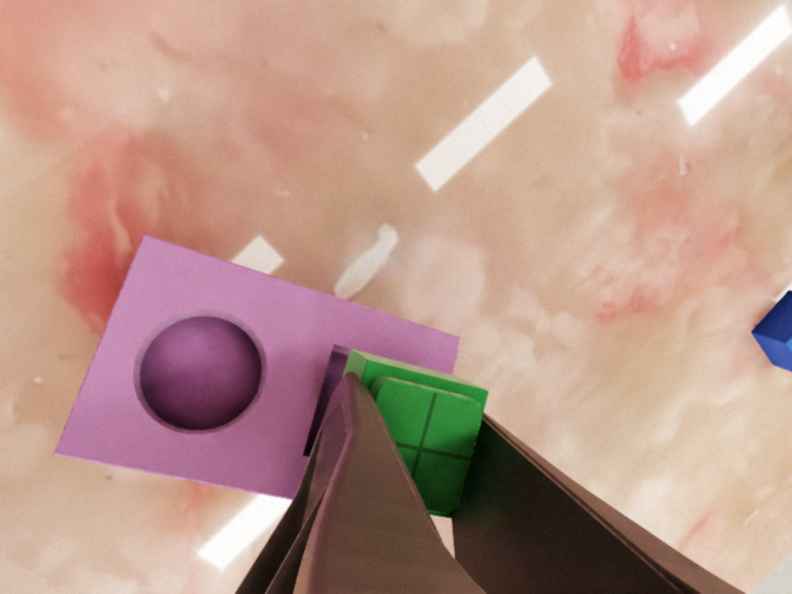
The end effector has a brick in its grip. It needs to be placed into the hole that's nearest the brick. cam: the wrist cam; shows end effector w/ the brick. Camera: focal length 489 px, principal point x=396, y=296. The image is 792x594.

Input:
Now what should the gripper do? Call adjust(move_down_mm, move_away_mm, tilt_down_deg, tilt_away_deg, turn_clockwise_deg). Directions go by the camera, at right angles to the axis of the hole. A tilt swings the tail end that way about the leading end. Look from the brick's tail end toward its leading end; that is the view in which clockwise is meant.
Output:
adjust(-1.0, -1.5, -13, 2, 2)
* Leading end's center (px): x=389, y=419
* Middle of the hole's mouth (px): x=371, y=413
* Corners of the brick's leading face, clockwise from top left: x=350, y=348, x=457, y=376, x=426, y=487, x=316, y=467
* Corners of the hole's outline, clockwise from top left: x=333, y=343, x=432, y=373, x=409, y=482, x=301, y=459
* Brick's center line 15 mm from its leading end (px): x=407, y=436
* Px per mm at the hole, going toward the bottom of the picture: 3.5
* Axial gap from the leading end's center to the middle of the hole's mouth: 12 mm
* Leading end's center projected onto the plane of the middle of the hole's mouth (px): x=375, y=417
